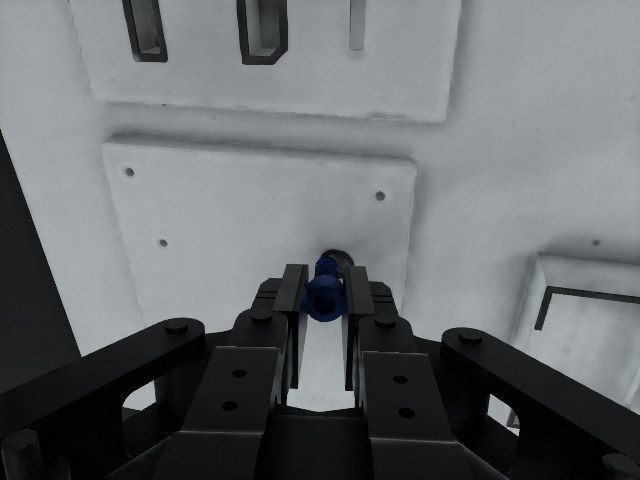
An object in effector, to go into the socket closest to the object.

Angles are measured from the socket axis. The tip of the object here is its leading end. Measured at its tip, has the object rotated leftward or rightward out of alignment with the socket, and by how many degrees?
Leftward, 8°
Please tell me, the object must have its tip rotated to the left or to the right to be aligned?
To the right.
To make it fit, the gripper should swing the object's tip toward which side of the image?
Right
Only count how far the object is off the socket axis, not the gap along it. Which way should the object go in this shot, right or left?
It should go right.
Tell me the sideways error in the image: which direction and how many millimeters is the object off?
Left, 3.3 mm
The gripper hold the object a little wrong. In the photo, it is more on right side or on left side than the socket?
Left side
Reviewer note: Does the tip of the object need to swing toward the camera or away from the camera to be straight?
The tip needs to swing 13° toward the camera.
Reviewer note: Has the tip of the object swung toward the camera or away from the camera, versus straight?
The tip has swung 13° away from the camera.
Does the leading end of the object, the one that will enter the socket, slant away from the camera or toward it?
away
